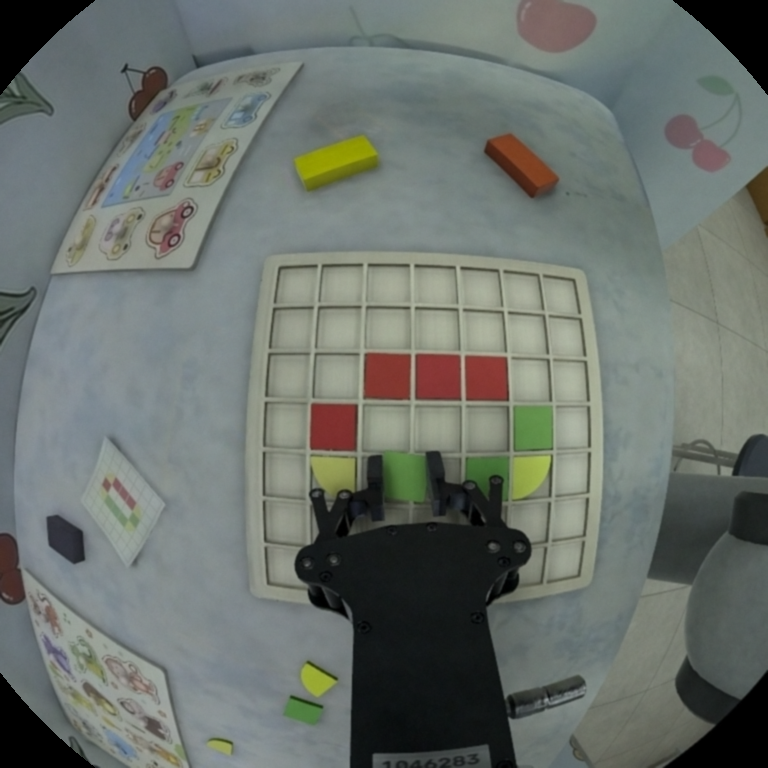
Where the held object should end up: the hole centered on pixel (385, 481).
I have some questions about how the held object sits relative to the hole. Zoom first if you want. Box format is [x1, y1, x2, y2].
[330, 400, 470, 540]
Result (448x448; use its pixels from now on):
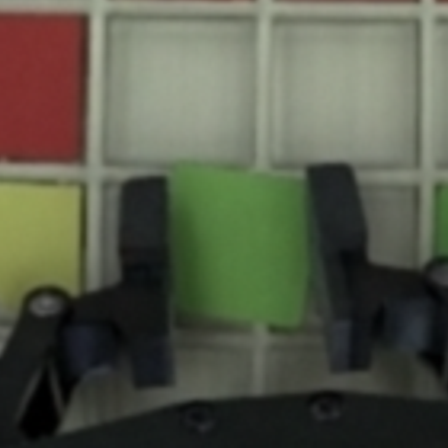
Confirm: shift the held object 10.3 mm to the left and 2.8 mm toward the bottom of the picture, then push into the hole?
No. Roll the held object 8 deg anticlockwise, as seen from its tail end. Then make that move, and slide it straight in.
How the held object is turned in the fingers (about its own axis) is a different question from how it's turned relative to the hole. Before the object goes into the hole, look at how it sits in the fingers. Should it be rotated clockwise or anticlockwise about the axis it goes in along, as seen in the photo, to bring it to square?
It should be rotated anticlockwise.
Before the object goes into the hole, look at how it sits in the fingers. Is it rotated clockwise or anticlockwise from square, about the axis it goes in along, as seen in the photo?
It's rotated clockwise from square.
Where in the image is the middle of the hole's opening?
[177, 259]
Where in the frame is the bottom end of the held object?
[236, 243]
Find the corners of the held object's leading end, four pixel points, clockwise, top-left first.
[175, 159], [321, 181], [297, 324], [152, 303]
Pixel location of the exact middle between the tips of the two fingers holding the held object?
[239, 219]
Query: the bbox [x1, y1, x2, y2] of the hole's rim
[99, 181, 256, 334]
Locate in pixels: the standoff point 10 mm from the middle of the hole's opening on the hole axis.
[177, 268]
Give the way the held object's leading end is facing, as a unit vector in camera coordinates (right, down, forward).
[0.03, 0.16, 0.99]
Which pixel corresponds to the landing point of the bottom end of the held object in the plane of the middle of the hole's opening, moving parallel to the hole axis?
[236, 243]
